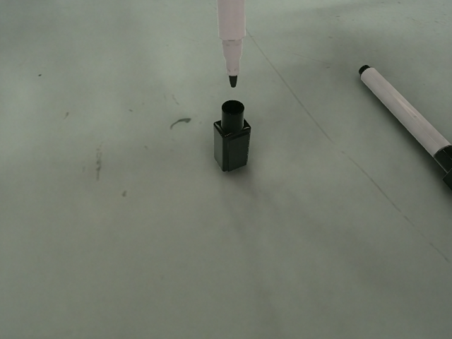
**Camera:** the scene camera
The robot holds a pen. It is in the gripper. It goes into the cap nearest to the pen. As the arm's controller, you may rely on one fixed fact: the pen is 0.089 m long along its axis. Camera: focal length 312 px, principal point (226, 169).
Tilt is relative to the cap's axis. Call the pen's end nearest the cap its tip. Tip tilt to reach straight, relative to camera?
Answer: 13° away from the camera.
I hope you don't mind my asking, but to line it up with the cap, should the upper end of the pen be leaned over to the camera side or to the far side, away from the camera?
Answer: Camera side
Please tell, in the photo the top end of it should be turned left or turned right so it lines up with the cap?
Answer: right
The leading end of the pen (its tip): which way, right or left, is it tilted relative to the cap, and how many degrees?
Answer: Right, 4°
